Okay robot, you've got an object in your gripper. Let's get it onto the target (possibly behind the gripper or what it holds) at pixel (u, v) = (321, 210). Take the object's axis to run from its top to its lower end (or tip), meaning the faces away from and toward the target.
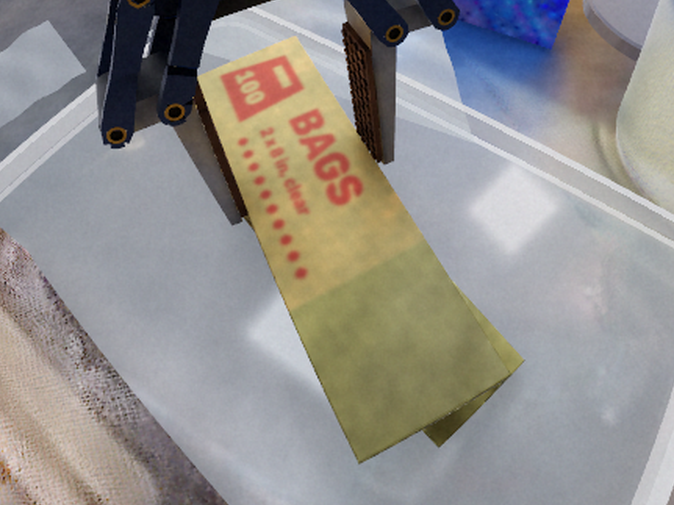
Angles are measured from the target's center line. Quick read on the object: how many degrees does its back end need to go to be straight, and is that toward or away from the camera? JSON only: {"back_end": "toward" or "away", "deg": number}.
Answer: {"back_end": "toward", "deg": 3}
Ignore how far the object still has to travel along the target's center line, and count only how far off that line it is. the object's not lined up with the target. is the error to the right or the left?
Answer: to the left
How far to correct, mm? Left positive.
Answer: -1.9 mm
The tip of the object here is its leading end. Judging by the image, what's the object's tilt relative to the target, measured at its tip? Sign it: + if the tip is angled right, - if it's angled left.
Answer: 9°
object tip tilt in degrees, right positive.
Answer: 9
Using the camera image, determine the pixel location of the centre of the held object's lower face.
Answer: [316, 193]
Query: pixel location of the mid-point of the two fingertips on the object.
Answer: [305, 177]
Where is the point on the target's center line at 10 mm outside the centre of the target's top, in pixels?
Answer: [321, 196]
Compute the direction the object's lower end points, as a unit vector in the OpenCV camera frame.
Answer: [0.07, 0.66, 0.75]
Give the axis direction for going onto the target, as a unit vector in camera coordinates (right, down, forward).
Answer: [-0.09, 0.62, 0.78]
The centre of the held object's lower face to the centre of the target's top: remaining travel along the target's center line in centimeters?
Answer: 1.41 cm
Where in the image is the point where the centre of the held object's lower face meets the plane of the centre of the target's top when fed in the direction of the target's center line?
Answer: [316, 214]
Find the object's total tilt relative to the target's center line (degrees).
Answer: 9°
